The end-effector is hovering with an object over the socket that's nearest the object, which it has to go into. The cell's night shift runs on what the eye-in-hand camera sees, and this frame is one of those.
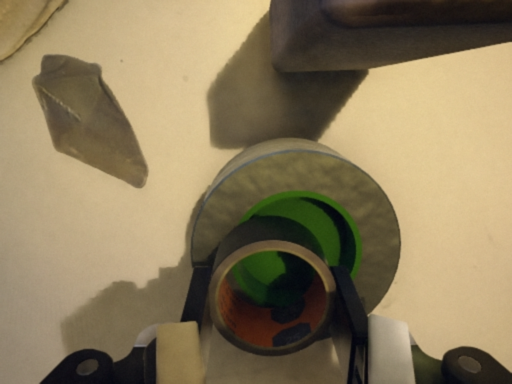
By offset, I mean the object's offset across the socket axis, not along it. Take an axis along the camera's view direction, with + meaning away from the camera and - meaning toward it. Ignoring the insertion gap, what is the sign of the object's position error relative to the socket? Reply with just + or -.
+
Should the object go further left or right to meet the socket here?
right
